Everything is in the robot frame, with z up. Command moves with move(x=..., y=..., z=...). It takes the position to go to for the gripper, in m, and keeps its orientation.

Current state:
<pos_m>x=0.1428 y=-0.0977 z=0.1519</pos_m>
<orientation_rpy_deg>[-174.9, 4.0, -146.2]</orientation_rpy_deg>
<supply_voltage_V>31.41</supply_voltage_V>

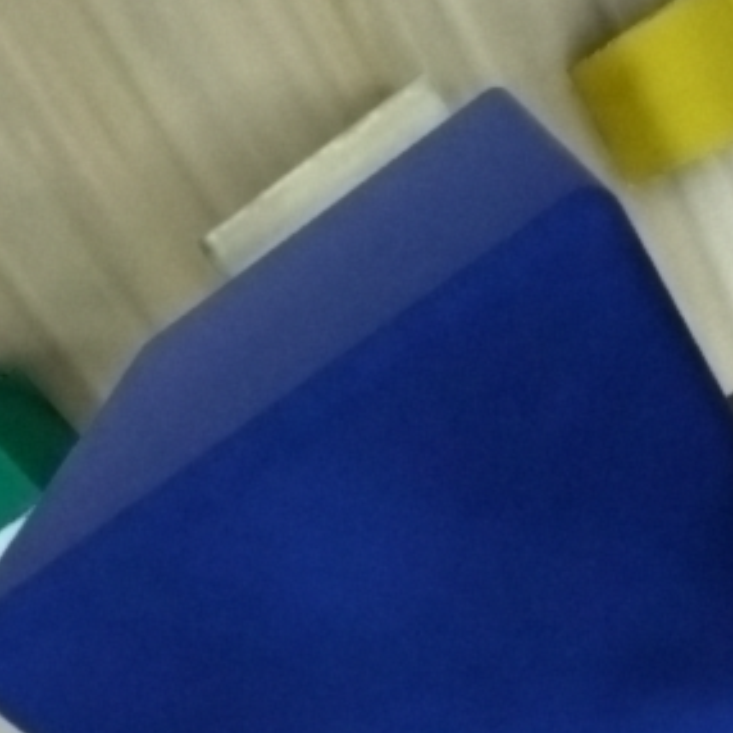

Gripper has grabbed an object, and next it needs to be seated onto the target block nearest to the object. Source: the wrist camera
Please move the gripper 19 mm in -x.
move(x=0.1238, y=-0.0977, z=0.1519)
